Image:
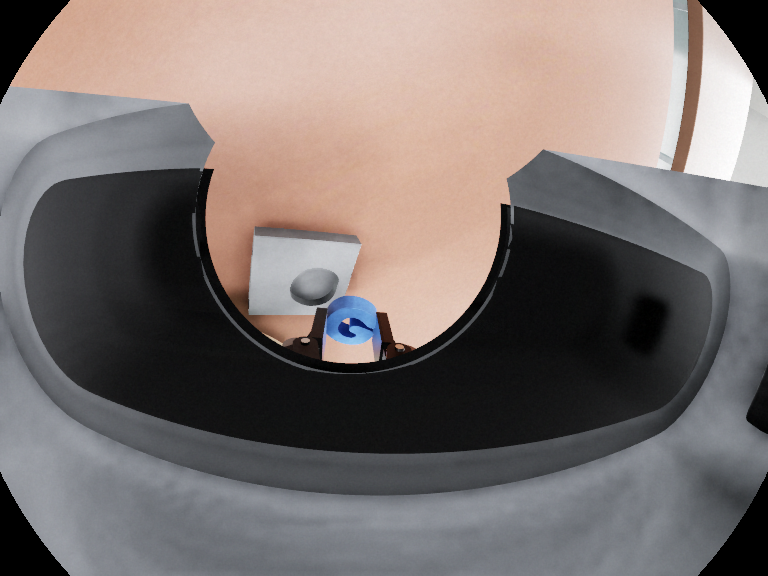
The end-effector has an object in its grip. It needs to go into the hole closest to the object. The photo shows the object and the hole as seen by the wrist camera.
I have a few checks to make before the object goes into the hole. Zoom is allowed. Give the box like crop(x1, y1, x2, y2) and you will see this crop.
crop(270, 200, 440, 370)
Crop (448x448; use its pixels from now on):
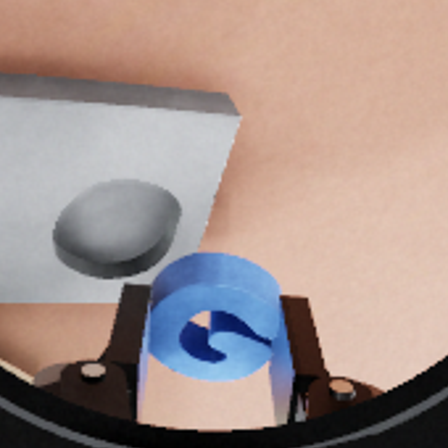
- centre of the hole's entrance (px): (117, 230)
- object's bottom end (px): (213, 300)
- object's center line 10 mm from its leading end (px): (213, 329)
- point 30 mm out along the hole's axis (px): (142, 307)
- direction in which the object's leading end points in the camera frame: [-0.07, -0.60, 0.79]
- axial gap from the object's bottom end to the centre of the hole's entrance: 34.7 mm
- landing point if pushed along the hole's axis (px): (177, 212)
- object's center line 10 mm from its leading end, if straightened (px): (226, 329)

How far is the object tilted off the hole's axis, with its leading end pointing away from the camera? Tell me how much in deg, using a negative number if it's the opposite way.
7

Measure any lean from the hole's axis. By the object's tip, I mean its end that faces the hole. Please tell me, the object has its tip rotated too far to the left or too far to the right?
Too far to the right.

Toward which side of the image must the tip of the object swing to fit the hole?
Left
